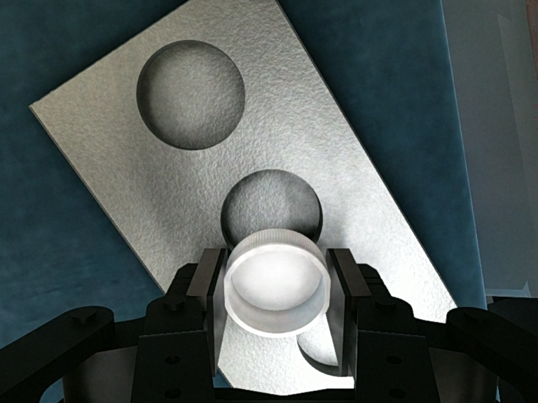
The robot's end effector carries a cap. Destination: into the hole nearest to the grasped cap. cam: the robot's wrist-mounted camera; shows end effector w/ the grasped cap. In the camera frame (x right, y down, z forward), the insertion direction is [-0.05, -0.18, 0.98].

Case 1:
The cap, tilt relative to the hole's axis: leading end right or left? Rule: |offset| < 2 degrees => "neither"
right

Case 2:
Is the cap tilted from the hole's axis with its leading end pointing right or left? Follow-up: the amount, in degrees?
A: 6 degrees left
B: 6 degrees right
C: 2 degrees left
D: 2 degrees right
B

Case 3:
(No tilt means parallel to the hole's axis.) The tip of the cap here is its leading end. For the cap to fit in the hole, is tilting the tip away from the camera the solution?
Yes

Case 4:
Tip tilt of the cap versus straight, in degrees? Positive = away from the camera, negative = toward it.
-12°

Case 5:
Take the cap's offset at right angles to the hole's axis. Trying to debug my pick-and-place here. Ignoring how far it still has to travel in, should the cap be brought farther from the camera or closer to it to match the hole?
Closer

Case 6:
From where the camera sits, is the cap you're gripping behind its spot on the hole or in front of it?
Behind
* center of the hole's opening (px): (271, 220)
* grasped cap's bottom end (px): (276, 270)
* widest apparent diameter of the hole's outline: 103 px
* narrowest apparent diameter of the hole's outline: 100 px
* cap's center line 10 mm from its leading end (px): (276, 287)
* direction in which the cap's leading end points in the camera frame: [0.00, -0.39, 0.92]
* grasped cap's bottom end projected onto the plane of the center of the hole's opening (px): (275, 265)
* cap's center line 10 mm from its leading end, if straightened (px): (278, 280)
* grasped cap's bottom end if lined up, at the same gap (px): (272, 223)
